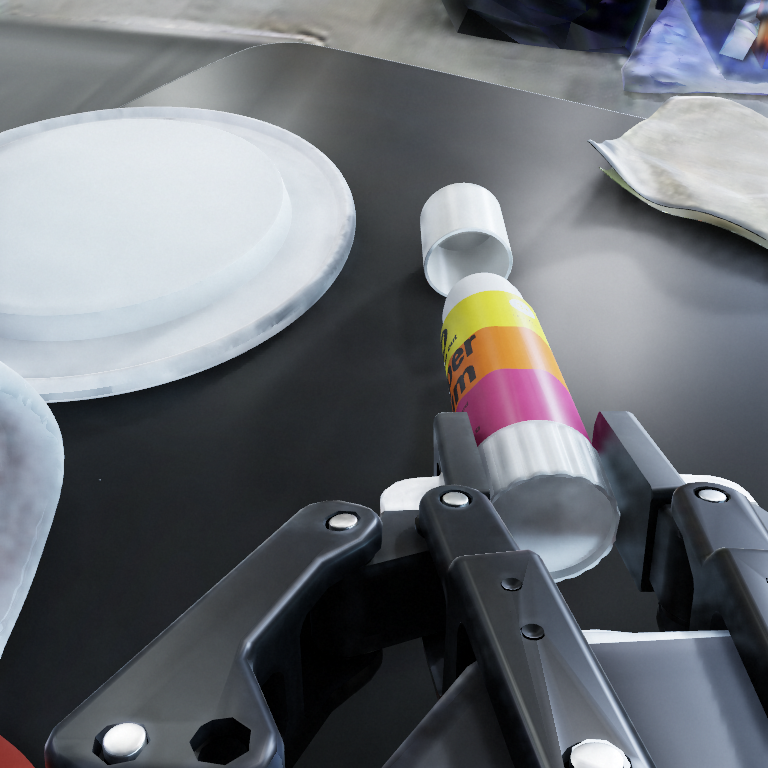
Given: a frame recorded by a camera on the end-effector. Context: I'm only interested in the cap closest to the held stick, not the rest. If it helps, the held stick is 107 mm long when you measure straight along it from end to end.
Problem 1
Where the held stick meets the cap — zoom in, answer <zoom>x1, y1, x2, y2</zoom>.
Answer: <zoom>230, 160, 680, 610</zoom>
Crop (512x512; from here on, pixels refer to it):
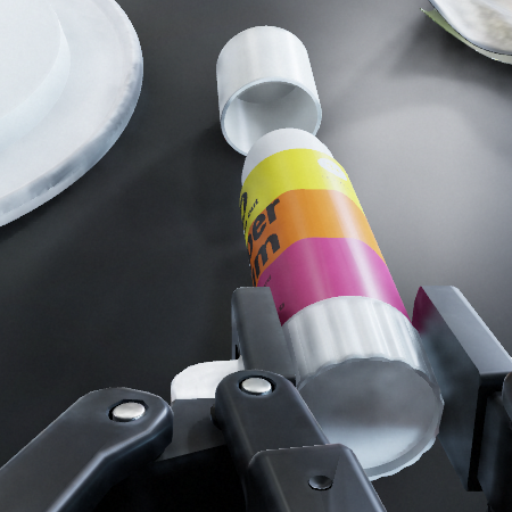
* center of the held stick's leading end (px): [286, 167]
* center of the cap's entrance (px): [271, 120]
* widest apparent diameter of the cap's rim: 94 px
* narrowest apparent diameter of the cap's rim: 75 px
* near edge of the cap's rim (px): [264, 81]
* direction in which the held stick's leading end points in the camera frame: [-0.01, -0.51, 0.86]
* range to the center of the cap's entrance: 26.7 cm
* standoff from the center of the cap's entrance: 22.8 mm
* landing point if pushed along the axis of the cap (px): [277, 118]
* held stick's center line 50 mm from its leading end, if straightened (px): [308, 298]
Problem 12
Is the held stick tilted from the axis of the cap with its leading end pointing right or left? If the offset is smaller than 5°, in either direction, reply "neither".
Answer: neither
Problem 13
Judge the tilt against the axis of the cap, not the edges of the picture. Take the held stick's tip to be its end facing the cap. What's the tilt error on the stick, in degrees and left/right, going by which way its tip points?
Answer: 3° left
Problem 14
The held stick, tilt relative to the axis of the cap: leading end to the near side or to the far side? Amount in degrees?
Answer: far side, 14°
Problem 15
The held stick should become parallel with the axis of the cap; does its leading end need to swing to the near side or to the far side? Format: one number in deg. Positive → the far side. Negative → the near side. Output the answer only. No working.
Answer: -14
